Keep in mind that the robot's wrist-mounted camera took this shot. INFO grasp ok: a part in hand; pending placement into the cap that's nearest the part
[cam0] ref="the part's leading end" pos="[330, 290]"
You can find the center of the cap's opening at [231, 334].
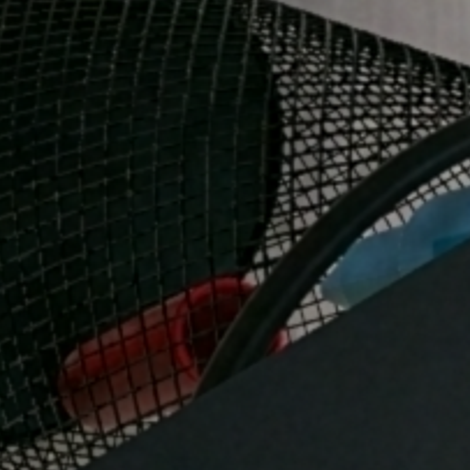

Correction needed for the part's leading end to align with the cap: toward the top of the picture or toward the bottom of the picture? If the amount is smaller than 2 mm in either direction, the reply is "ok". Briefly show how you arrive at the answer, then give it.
Leading end at [330, 290], cap at [231, 334]
Gap along the axis ≈ 28.4 mm
Pushed straight in, it lands at [230, 329]
Its miss has a component of 5.4 px toward the top of the picture
Scale that way ≈ 7.16 px/mm
Offset = 5.4 / 7.16 = 0.8 mm
Answer: ok
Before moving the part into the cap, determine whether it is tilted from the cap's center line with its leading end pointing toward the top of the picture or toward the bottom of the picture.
Up
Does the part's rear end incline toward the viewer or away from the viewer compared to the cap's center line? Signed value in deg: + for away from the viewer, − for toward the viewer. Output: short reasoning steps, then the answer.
Leading end at [330, 290]
20 mm back along its center line: [400, 273]
If it were straight, that would be at [410, 258]
The difference has a component of 13.7 px toward the viewer
At about 7.09 px/mm, that's 13.7 / 7.09 = 1.9 mm
Its rear end leans asin(1.9 / 20) = 5° that way, so its leading end points away from the viewer
Answer: -5
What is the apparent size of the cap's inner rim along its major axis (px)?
100 px
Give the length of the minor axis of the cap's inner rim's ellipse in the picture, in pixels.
93 px
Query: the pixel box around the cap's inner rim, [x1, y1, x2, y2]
[183, 286, 277, 384]
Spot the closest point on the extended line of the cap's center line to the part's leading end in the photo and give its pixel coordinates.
[331, 295]
